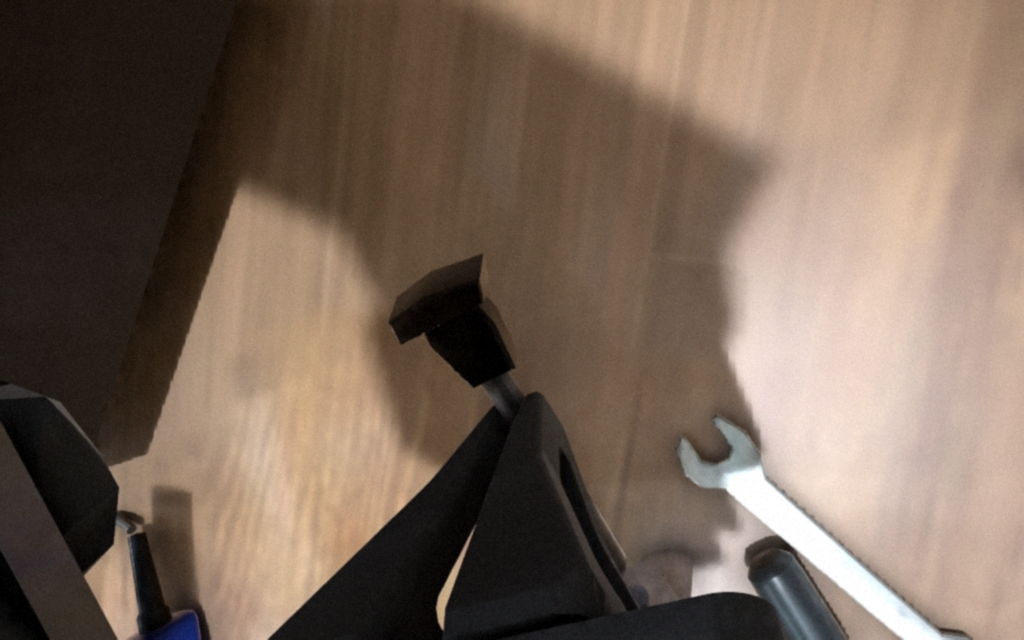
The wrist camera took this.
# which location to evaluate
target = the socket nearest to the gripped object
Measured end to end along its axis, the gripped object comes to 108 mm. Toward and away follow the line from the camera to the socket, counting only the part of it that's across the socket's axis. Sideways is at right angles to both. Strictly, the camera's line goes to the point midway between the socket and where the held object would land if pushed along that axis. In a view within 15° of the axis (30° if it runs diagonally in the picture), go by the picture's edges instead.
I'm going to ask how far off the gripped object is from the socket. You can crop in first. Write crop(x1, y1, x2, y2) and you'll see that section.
crop(590, 540, 690, 640)
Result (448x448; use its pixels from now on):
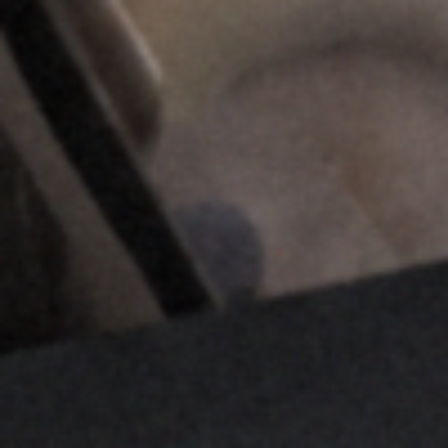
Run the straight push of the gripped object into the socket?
No. Shift the gripped object 1.6 mm to the left and 2.3 mm further from the camera. Then push it straight in.
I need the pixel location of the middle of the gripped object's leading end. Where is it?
[142, 144]
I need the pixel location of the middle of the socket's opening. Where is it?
[200, 264]
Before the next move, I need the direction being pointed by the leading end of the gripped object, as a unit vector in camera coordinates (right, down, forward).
[0.45, 0.74, 0.50]
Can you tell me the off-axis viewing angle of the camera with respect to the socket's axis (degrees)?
34.0
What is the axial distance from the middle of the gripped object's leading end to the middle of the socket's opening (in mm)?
16.8
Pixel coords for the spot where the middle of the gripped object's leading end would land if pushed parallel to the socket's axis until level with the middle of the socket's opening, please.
[237, 275]
